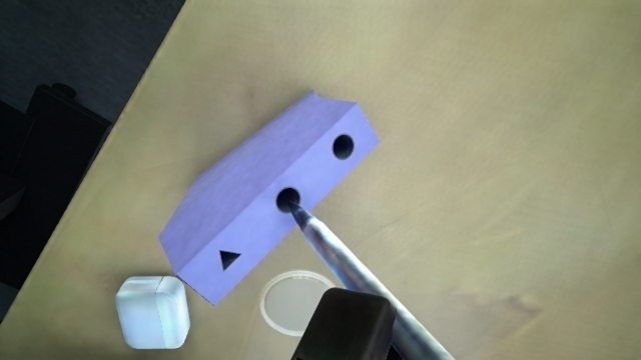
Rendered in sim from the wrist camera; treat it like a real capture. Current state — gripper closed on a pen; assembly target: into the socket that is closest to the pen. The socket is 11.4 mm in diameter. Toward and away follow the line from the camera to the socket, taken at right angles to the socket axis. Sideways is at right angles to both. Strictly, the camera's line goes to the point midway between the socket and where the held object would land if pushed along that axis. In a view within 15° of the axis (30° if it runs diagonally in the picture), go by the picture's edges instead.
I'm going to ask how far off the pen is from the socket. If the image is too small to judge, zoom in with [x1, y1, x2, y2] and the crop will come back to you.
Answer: [250, 130, 360, 240]
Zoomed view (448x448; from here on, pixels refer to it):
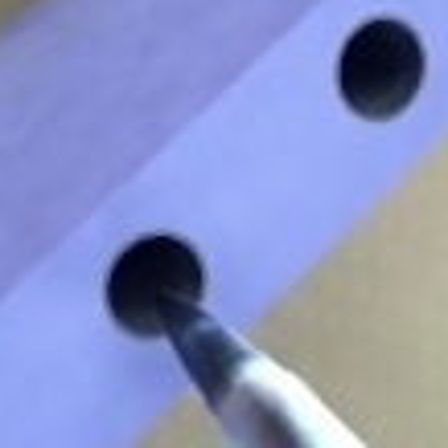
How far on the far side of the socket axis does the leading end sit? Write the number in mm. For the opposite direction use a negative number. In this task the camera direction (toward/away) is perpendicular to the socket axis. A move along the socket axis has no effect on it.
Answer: -0.4
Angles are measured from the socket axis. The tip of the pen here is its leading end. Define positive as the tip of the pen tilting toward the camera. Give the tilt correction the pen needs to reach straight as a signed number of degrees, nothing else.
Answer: 3
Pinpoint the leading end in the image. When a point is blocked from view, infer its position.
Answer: (155, 290)
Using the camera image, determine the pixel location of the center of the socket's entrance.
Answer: (156, 285)
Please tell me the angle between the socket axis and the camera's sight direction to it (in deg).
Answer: 31 degrees
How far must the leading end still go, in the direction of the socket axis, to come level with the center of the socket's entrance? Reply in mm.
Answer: 1.1 mm
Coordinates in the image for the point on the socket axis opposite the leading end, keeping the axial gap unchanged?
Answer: (160, 288)
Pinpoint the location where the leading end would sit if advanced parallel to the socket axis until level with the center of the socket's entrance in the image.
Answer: (151, 287)
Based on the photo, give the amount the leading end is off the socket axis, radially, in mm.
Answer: 0.6 mm
